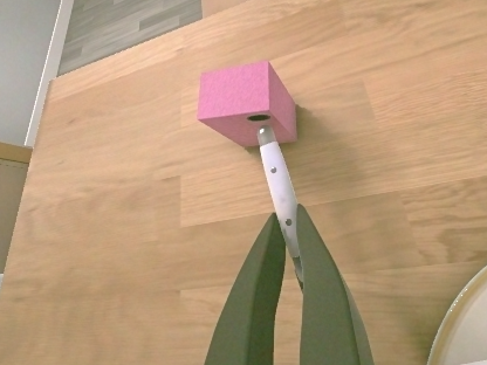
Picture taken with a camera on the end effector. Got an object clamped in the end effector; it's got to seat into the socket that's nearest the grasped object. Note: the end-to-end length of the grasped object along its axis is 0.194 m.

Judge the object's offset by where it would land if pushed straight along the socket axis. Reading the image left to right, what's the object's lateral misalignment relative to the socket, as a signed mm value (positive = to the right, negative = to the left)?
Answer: +3.0 mm

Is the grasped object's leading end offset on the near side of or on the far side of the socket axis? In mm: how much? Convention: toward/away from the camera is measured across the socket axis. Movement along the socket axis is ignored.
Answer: Can't tell exactly from this view: probably between 1.0 mm to the near side and 10.0 mm to the far side. I'd look again from closer, or from another side.

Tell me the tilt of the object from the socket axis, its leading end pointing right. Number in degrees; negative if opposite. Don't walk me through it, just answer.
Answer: -15

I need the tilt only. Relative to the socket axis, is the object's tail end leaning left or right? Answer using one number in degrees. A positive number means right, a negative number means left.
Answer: 15

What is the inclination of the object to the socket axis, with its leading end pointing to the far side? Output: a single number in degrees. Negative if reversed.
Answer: 1
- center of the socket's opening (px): [258, 118]
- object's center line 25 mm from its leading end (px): [272, 158]
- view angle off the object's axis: 70°
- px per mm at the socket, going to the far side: 0.5
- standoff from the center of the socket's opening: 5.0 mm
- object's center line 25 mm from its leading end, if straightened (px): [263, 160]
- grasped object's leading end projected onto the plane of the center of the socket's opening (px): [262, 118]
